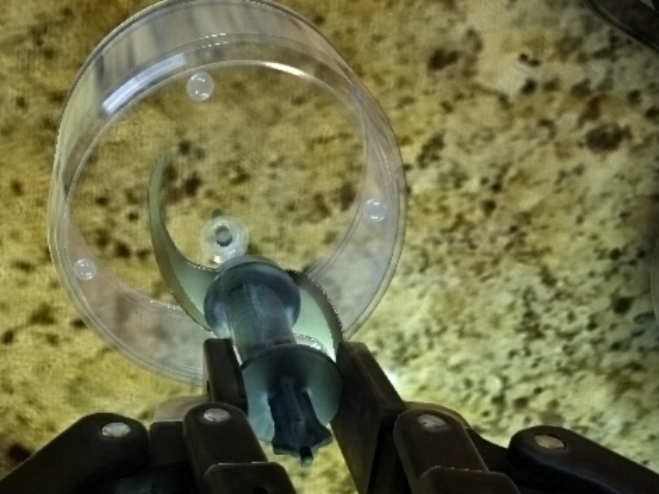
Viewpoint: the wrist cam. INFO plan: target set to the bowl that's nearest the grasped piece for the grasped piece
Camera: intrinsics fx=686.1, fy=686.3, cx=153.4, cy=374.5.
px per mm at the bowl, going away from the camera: 3.2
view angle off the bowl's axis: 18°
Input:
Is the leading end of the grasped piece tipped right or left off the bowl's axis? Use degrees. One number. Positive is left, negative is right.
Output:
3
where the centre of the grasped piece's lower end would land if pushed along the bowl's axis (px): (245, 285)
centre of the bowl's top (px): (229, 240)
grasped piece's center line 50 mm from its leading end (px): (277, 383)
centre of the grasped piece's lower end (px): (247, 292)
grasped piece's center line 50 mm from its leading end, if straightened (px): (264, 370)
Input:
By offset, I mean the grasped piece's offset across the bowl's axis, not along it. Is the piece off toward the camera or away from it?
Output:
away
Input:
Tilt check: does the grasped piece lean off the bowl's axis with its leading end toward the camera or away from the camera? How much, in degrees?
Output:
toward, 5°
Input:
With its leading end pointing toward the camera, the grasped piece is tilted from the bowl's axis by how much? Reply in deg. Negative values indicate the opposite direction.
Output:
5
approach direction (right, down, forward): [0.04, -0.48, 0.88]
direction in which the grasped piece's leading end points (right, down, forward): [-0.03, -0.54, 0.84]
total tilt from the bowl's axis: 6°
